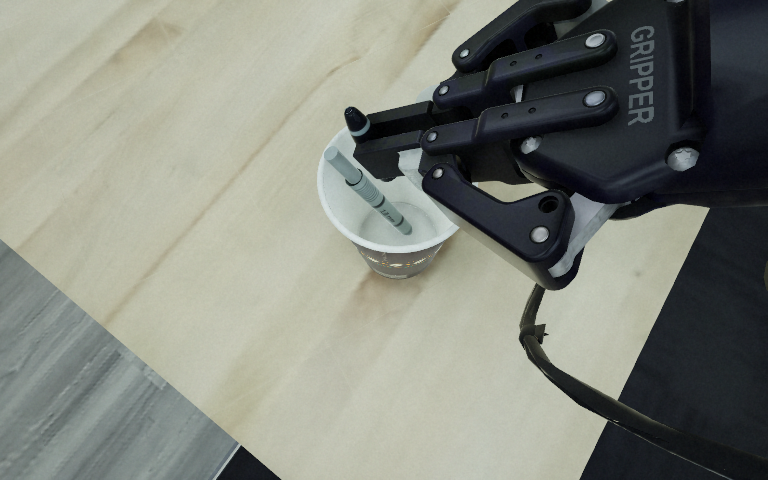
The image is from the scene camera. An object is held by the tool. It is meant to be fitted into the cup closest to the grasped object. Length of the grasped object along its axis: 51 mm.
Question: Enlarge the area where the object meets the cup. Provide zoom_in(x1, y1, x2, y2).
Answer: zoom_in(280, 20, 550, 290)
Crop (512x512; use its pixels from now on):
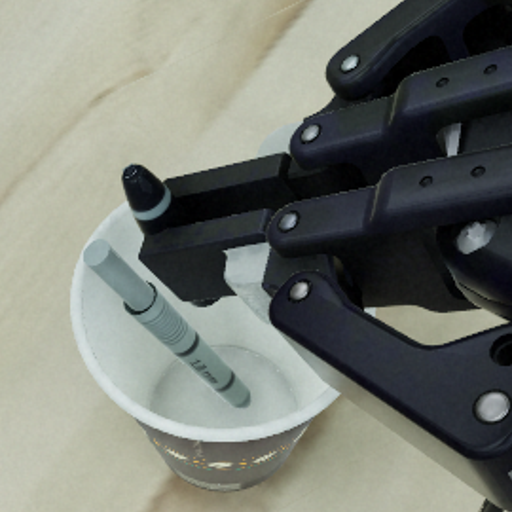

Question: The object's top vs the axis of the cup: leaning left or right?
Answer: left
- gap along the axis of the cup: 3.8 mm
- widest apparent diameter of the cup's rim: 285 px
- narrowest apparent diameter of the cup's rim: 252 px
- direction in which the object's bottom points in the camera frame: [0.34, 0.38, 0.86]

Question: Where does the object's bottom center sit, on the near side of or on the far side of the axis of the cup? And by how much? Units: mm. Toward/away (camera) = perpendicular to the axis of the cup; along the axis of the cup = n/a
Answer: 0.3 mm to the far side
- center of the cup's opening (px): (221, 295)
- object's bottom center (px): (205, 288)
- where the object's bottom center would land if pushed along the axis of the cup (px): (206, 295)
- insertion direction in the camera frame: [0.04, 0.33, 0.94]

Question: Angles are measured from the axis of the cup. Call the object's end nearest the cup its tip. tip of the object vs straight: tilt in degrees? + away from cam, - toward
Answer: -5.2°

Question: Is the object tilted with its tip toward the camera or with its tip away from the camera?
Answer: It's tilted 5.2° with its tip toward the camera.
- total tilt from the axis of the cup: 18.0 degrees
